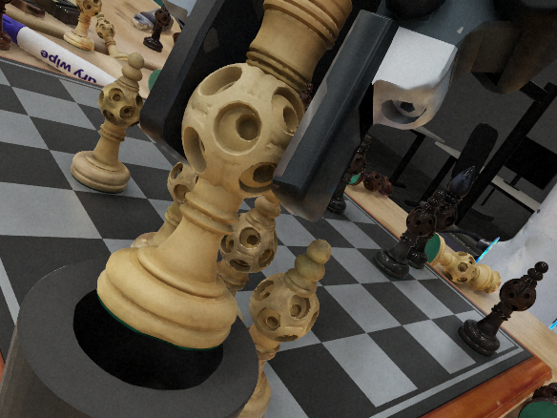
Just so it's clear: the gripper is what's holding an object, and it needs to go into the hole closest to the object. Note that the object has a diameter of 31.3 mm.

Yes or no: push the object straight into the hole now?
No. Swing the object's top 14 degrees toward the viewer, pivoting on its lower end. Then push it straight in.
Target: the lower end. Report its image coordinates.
(163, 312)
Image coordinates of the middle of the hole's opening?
(153, 330)
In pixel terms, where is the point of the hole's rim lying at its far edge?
(171, 290)
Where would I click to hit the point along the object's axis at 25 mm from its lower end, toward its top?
(209, 216)
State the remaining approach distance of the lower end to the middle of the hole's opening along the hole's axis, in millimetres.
6.1 mm
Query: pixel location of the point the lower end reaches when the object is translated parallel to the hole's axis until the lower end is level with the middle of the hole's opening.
(155, 331)
